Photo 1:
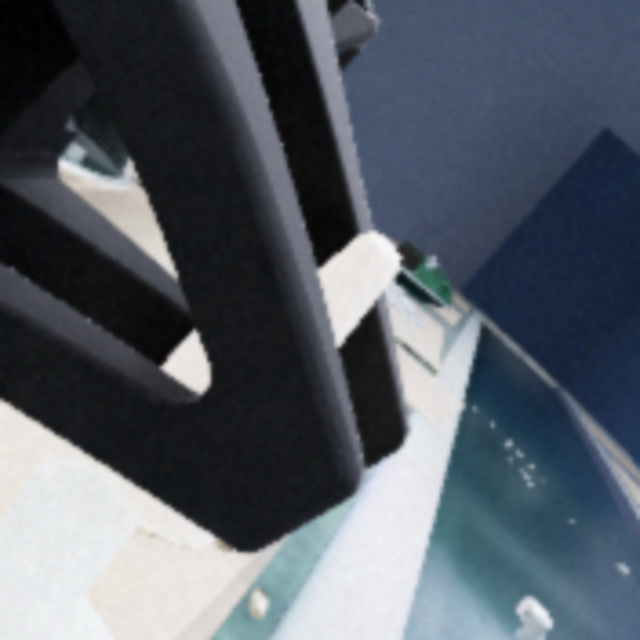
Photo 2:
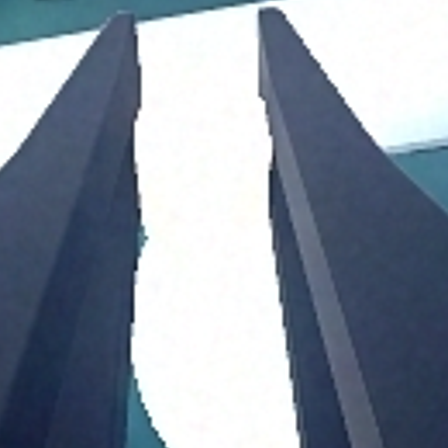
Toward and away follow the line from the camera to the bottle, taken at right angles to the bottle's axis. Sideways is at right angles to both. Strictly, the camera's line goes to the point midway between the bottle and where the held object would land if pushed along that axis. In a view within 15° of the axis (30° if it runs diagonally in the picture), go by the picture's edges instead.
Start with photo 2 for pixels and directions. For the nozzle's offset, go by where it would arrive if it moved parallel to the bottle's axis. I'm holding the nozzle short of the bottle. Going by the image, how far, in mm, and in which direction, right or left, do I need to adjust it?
3.4 mm, right

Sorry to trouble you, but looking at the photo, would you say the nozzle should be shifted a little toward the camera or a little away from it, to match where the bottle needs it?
toward

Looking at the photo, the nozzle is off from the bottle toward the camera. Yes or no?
No

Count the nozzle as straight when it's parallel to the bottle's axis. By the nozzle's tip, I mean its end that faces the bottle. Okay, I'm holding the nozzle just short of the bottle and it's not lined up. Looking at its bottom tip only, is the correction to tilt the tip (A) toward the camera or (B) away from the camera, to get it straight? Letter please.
B

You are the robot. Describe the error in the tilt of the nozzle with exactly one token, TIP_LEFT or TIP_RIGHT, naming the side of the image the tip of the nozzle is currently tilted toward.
TIP_LEFT

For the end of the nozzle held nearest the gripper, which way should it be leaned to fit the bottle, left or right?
left
